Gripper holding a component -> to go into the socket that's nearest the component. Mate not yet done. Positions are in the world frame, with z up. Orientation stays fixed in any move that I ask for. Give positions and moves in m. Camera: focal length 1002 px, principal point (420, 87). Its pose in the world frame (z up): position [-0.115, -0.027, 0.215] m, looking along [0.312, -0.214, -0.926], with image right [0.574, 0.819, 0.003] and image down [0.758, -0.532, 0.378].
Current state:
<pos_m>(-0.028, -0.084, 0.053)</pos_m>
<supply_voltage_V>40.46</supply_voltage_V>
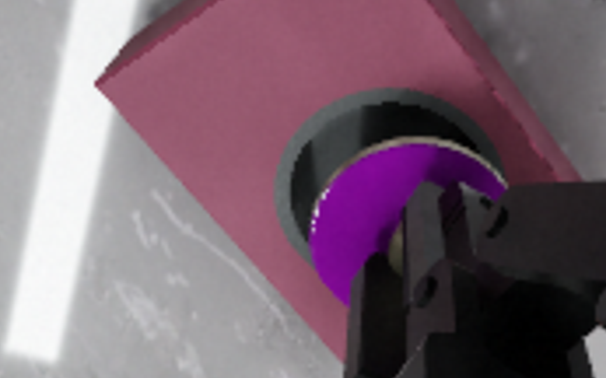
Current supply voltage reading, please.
40.46 V
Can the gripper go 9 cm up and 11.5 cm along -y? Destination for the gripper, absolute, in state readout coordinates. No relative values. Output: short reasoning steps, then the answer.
Now at (-0.028, -0.084, 0.053)
Move by (0.000, -0.115, 0.090)
x: -0.028 + 0.000 = -0.028
y: -0.084 - 0.115 = -0.199
z: 0.053 + 0.090 = 0.143
So: (-0.028, -0.199, 0.143)
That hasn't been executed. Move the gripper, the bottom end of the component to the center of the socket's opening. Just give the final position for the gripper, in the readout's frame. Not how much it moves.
(-0.033, -0.087, 0.043)
